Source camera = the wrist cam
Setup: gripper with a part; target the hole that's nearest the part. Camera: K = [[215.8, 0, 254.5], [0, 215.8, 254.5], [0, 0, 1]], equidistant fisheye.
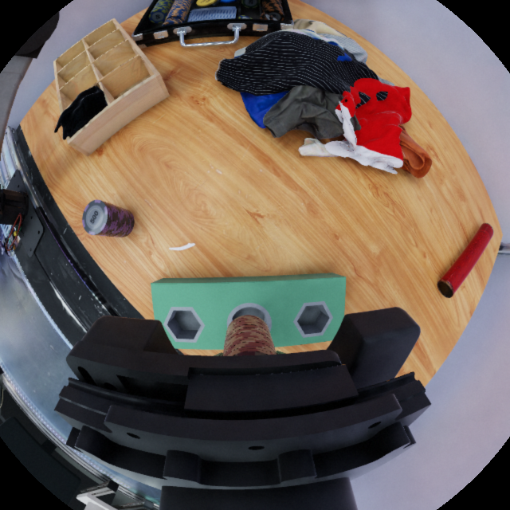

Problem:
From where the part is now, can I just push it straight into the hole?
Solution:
No. Shift the part 2.6 mm to the right and 5.9 mm further from the camera. Then slide it straight in.
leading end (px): (248, 334)
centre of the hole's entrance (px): (249, 324)
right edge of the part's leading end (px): (269, 332)
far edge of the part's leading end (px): (250, 353)
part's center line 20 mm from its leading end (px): (248, 344)
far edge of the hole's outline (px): (251, 340)
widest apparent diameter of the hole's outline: 36 px
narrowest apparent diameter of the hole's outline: 34 px
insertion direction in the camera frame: [-0.07, -0.04, 1.00]
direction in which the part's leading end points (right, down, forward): [-0.06, -0.06, 1.00]
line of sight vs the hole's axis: 21 degrees
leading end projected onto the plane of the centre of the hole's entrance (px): (246, 319)
